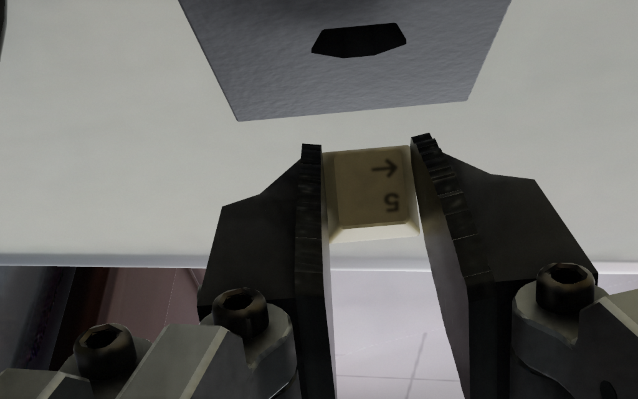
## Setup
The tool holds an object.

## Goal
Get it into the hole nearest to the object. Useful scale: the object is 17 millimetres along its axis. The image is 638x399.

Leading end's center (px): (364, 146)
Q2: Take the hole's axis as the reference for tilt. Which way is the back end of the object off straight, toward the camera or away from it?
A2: Toward the camera, by 3°.
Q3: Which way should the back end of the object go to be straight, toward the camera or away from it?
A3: Away from the camera, by 3°.
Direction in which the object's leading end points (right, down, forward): [-0.08, -0.96, 0.27]
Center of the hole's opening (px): (358, 42)
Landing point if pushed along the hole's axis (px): (354, 41)
